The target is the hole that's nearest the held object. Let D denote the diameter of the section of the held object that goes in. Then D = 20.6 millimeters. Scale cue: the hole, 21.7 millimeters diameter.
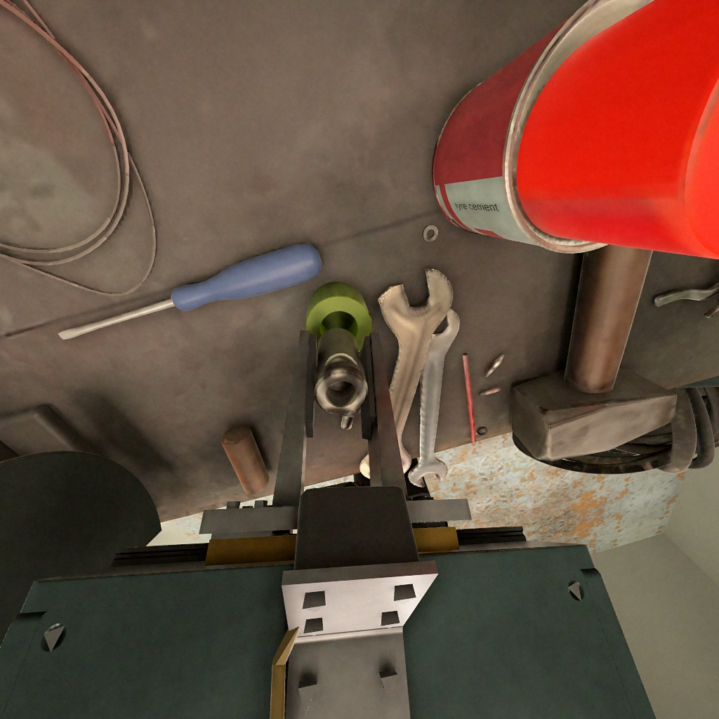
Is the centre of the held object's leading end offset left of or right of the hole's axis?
Left
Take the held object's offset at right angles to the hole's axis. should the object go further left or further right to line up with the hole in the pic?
further right
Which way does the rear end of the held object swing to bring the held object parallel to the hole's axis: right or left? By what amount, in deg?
0°
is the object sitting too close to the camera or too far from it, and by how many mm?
too far from the camera, 3.3 mm
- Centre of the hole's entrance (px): [339, 329]
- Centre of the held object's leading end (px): [337, 345]
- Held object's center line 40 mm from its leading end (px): [341, 388]
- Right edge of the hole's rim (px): [358, 327]
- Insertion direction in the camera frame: [-0.11, -0.49, 0.87]
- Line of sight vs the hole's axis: 23°
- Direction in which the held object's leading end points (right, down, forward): [-0.11, -0.48, 0.87]
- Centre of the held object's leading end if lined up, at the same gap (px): [340, 339]
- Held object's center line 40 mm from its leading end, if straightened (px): [341, 389]
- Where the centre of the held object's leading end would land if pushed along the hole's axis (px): [336, 334]
